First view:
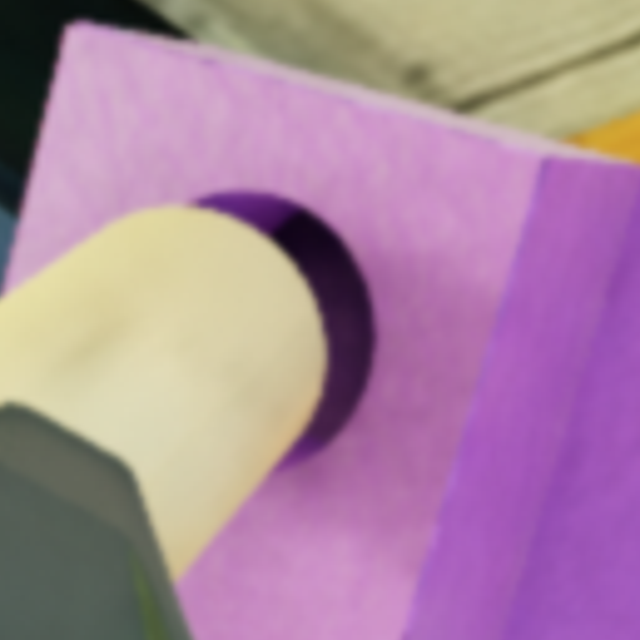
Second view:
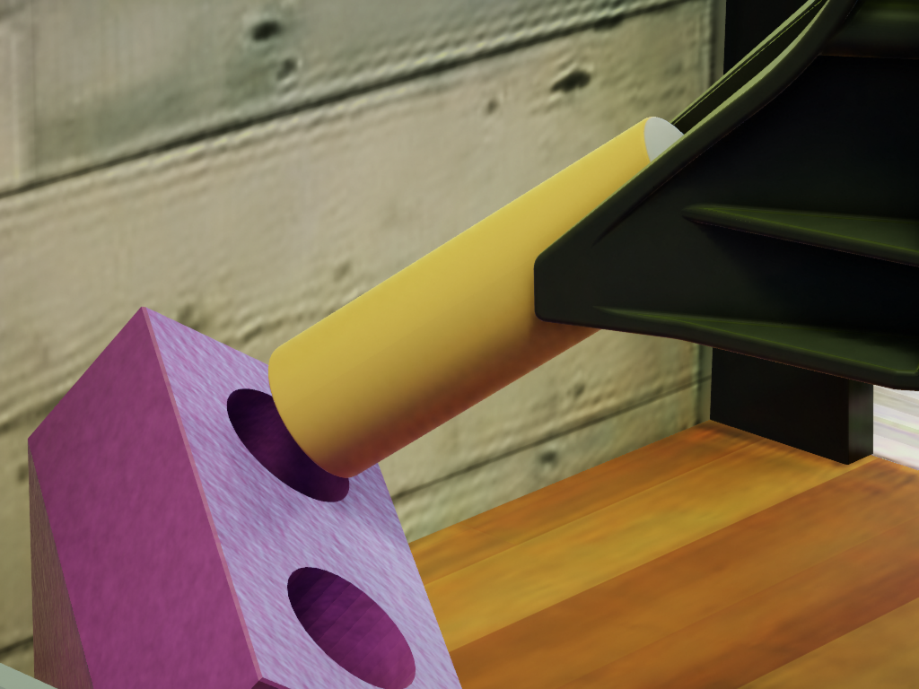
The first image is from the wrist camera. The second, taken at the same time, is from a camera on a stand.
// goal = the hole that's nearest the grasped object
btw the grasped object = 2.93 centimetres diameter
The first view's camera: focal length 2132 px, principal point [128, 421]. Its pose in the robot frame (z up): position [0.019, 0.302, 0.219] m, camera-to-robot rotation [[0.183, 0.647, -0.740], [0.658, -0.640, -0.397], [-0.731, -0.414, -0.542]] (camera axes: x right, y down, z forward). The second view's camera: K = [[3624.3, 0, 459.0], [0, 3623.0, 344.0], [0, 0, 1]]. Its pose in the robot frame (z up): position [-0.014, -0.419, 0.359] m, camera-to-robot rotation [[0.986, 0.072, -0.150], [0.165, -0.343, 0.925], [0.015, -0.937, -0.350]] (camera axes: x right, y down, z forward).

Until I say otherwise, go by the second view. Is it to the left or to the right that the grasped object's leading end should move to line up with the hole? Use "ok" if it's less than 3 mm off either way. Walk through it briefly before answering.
Leading end at [315, 412], hole at [288, 444]
Gap along the axis ≈ 9.7 mm
Pushed straight in, it lands at [285, 446]
Its miss has a component of 1.8 px to the left
Scale that way ≈ 5.1 px/mm
Offset = 1.8 / 5.1 = 0.4 mm
Final answer: ok

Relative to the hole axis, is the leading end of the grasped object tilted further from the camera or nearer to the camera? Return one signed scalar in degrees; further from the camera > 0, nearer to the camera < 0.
4

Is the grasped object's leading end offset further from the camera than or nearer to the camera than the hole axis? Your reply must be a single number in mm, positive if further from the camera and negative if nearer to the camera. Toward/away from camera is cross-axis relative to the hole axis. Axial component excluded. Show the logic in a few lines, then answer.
The second view: leading end at [315, 412], hole at [288, 444]
The first view: leading end at [189, 344], hole at [240, 333]
Let g be the gap along the axis, d the offset away from the second view's camera, and s the offset to the right in the second view
s ≈ -0.3 mm
In the second view it looks 8.2 mm out along the axis: 0.91 g + 0.41 d = 8.2
In the first view it looks 5.4 mm out along the axis: 0.41 g - 0.79 d - 0.46 s = 5.4
Solving: g = 9.7 mm, d = -1.6 mm
Final answer: -1.6
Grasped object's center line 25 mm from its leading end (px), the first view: [102, 422]
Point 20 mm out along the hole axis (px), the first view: [156, 342]
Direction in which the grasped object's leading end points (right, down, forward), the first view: [0.35, -0.32, 0.88]
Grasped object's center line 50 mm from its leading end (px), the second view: [517, 289]
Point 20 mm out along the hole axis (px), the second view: [351, 375]
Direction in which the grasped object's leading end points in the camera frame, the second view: [-0.78, 0.47, 0.40]
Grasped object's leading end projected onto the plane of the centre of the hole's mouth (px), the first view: [228, 339]

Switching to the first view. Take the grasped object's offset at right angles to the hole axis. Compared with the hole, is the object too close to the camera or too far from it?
Too far

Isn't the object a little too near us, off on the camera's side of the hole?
No
